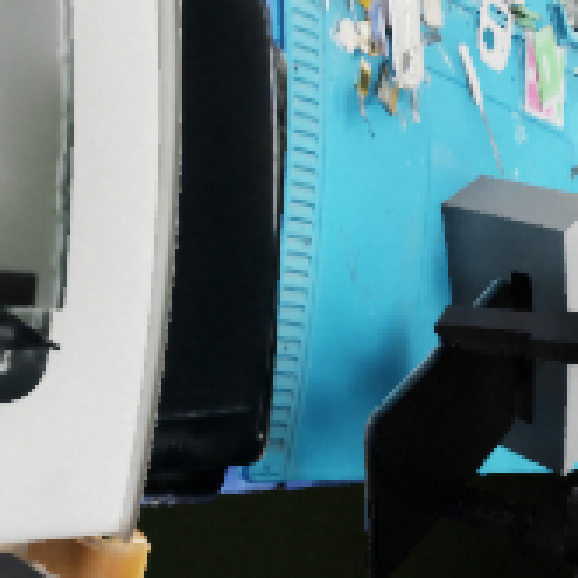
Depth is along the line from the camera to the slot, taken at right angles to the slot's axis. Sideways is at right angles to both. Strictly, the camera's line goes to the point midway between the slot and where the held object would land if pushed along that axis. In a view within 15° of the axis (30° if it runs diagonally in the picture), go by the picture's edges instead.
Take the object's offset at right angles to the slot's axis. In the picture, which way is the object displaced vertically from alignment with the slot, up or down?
Up
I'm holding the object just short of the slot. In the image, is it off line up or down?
up
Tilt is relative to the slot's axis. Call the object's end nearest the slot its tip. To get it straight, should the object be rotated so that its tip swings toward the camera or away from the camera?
Toward the camera
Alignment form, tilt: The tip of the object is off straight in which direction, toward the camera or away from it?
The tip is off straight by 5.3° away from the camera.
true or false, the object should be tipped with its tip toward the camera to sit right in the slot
true
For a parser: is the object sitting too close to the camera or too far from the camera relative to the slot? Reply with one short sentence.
It is too close to the camera.
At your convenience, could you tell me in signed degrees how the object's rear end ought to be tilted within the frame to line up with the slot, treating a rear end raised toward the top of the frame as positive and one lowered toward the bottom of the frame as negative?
+4.7°
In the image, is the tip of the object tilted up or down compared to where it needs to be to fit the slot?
up
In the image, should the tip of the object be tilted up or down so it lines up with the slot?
down
